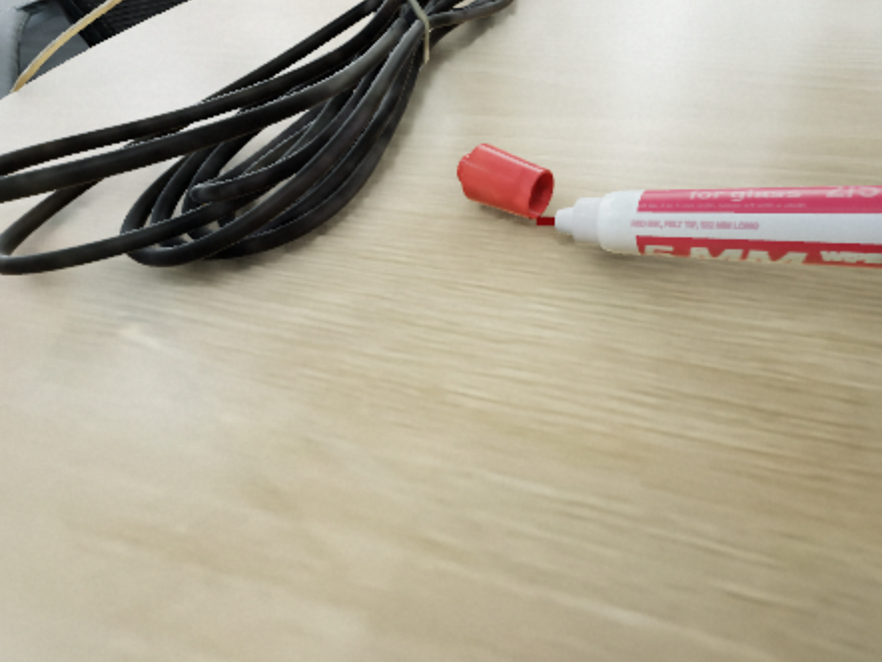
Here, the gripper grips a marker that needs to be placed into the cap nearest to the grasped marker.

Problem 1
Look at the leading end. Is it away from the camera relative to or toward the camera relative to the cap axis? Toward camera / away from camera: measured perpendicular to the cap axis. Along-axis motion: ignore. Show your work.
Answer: Leading end at (538, 220), cap at (541, 195)
Gap along the axis ≈ 3.7 mm
Pushed straight in, it lands at (527, 216)
Its miss has a component of 5.2 px toward the camera
Scale that way ≈ 1.56 px/mm
Offset = 5.2 / 1.56 = 3.3 mm
Answer: toward

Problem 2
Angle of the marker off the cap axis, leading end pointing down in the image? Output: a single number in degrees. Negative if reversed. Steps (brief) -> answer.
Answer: Leading end at (538, 220)
50 mm back along its center line: (724, 224)
If it were straight, that would be at (708, 287)
The difference has a component of 64.5 px up in the image
At about 4.23 px/mm, that's 64.5 / 4.23 = 15.2 mm
Its rear end leans asin(15.2 / 50) = 18° that way, so its leading end points down in the image
Answer: 18
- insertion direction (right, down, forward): [-0.82, -0.39, 0.43]
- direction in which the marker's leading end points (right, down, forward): [-0.87, -0.09, 0.49]
